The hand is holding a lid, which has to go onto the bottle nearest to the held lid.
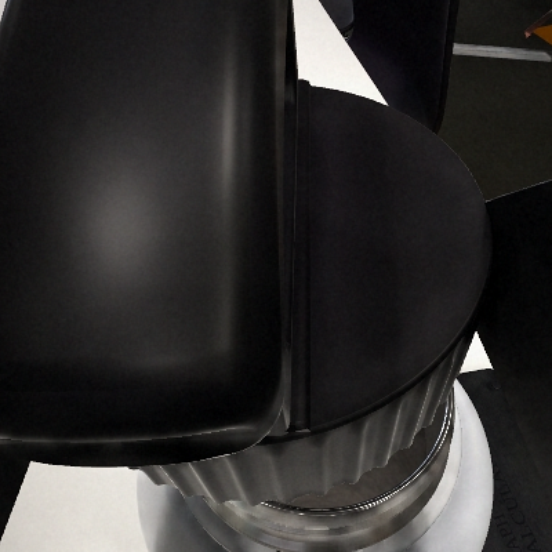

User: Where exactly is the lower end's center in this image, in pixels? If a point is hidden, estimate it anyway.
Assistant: (268, 306)
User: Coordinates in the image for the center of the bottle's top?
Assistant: (319, 379)
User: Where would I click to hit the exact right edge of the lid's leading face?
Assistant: (463, 297)
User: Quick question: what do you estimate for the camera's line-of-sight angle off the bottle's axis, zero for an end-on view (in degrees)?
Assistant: 32 deg
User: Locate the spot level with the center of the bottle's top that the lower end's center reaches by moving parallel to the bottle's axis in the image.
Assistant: (273, 387)
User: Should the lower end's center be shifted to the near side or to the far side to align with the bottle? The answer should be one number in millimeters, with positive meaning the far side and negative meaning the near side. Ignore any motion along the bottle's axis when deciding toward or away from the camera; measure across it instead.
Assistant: 2
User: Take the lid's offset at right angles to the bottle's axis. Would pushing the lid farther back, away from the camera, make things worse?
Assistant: No
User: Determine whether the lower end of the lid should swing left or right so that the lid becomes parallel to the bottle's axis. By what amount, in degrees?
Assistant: left, 4 deg
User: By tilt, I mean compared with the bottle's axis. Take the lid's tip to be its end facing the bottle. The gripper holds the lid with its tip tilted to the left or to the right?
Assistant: The tip is tilted to the right.
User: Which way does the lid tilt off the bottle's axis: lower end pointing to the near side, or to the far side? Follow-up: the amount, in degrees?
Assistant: far side, 4 deg
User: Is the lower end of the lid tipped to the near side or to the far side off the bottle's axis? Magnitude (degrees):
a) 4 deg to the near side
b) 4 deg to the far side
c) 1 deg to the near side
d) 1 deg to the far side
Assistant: b
